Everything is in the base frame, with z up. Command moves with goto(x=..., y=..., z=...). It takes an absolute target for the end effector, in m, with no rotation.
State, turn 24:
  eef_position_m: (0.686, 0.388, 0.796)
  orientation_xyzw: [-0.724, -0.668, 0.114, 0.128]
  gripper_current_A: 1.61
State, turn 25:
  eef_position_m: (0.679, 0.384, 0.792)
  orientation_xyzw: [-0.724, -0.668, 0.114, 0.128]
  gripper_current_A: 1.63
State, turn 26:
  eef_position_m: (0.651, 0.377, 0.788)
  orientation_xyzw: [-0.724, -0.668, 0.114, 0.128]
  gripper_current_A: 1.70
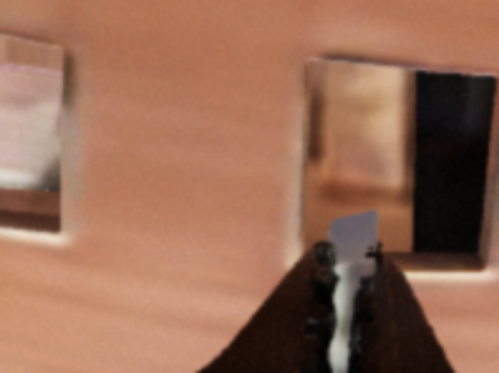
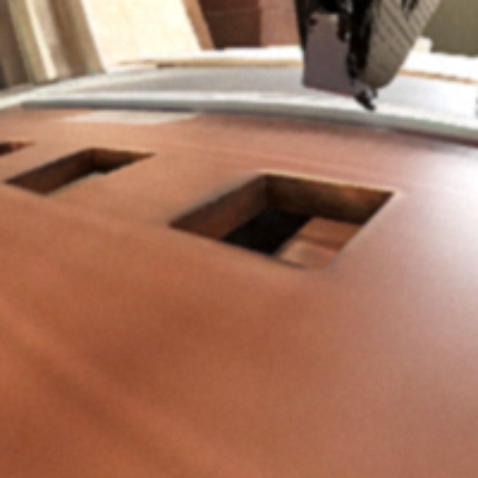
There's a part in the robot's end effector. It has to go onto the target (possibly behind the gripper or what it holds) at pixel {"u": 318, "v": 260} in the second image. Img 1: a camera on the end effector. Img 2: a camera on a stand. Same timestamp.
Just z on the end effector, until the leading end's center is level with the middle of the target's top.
goto(x=0.651, y=0.377, z=0.758)
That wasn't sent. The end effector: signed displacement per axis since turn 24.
(-0.035, -0.011, -0.008)
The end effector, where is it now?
(0.651, 0.377, 0.788)
